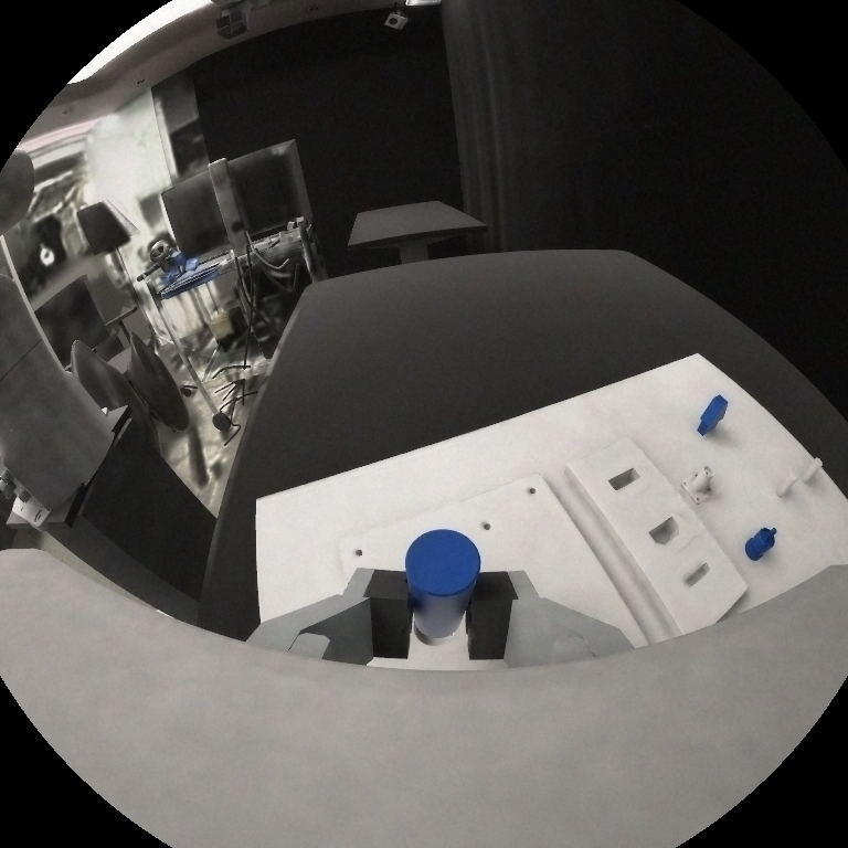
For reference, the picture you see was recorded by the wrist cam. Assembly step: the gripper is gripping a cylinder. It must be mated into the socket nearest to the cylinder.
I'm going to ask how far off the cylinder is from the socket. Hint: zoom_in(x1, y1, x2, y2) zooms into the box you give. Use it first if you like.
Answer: zoom_in(360, 540, 490, 670)
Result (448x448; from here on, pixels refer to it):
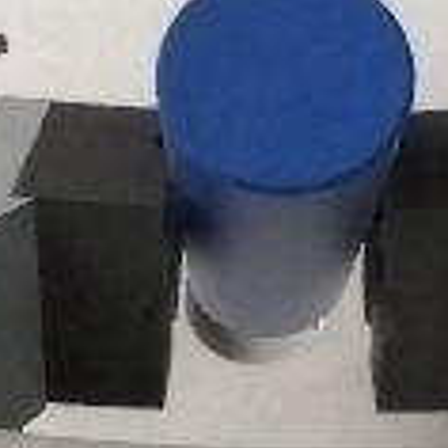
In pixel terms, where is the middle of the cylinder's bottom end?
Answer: (268, 263)
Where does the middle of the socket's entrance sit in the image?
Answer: (256, 297)
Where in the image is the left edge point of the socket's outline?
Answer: (185, 299)
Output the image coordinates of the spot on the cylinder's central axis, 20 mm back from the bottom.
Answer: (273, 206)
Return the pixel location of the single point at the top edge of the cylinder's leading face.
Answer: (266, 189)
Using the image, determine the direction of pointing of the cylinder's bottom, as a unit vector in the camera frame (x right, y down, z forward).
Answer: [0.01, 0.72, 0.69]
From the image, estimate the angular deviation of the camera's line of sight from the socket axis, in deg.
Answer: 13
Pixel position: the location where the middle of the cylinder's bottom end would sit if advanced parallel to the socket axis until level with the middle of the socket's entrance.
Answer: (287, 316)
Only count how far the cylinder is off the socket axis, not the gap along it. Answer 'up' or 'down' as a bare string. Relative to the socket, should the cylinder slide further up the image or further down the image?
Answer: up
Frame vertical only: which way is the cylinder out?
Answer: Toward the bottom
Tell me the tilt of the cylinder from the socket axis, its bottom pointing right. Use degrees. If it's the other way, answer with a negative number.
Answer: -6
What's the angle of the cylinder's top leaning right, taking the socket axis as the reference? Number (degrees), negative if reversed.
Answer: 6
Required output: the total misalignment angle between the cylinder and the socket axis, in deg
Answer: 6
